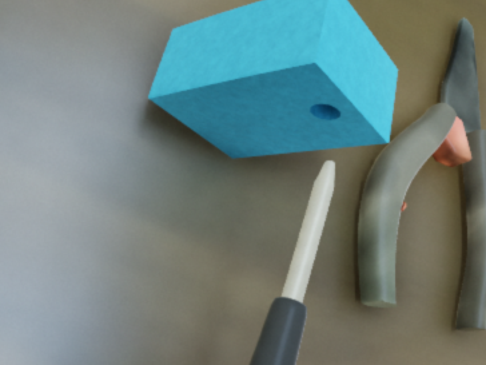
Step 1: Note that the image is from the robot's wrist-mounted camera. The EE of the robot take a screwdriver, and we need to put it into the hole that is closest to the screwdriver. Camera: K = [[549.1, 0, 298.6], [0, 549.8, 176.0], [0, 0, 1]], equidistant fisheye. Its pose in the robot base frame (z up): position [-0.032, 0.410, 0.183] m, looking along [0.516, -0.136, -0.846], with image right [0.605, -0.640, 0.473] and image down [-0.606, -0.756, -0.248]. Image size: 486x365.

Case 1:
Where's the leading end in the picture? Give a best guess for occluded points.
[330, 162]
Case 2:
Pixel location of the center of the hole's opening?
[325, 112]
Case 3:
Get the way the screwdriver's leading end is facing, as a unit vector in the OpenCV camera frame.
[0.27, -0.88, 0.39]
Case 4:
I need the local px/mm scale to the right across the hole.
3.4
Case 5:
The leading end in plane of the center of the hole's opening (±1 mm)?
No
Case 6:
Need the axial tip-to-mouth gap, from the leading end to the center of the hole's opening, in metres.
0.0244
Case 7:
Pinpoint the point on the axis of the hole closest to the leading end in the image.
[310, 189]
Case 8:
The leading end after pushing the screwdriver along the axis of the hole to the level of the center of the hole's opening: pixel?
[345, 77]
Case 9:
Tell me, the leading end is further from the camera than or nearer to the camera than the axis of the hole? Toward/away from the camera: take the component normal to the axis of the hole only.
Nearer
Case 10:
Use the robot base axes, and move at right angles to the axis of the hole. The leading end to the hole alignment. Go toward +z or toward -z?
-z
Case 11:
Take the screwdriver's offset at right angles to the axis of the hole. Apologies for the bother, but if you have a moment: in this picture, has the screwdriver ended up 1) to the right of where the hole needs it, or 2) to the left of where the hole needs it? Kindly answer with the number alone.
1
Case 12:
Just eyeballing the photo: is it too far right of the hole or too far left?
It's too far right.
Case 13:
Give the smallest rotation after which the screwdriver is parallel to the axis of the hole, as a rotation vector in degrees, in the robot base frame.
[-1, 1, 5]
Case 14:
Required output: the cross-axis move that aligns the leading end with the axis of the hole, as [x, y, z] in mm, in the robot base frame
[3.0, -5.0, -19.9]
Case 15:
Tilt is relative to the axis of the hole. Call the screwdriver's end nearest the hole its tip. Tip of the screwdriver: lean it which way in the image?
Left
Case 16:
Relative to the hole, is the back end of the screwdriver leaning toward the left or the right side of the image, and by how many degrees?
Toward the left side, 5 degrees
